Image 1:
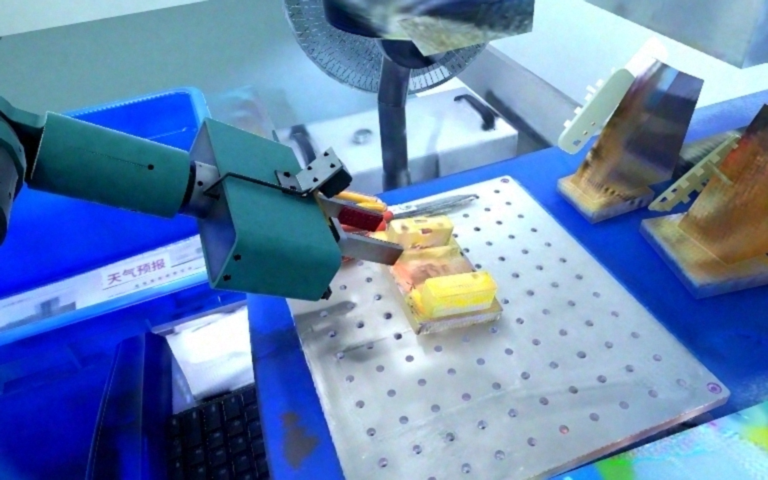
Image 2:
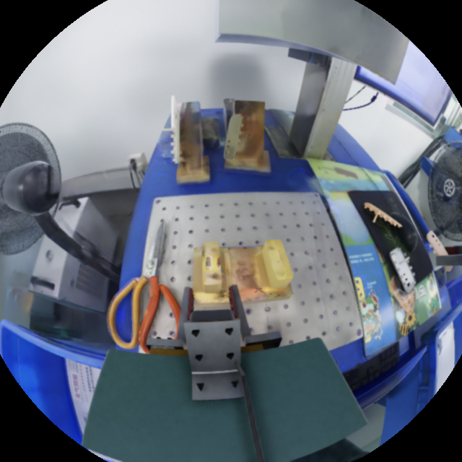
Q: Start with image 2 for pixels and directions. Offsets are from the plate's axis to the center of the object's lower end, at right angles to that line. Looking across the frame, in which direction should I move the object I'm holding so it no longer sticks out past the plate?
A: To the right.
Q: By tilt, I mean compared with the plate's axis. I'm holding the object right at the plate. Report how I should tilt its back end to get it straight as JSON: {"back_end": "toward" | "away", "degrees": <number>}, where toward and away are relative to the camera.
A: {"back_end": "toward", "degrees": 12.9}
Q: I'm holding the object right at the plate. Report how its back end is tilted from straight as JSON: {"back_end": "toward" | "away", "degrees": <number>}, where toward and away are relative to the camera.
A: {"back_end": "away", "degrees": 12.9}
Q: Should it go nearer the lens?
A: No
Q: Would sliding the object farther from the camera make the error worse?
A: No
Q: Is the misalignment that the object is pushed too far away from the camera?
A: No
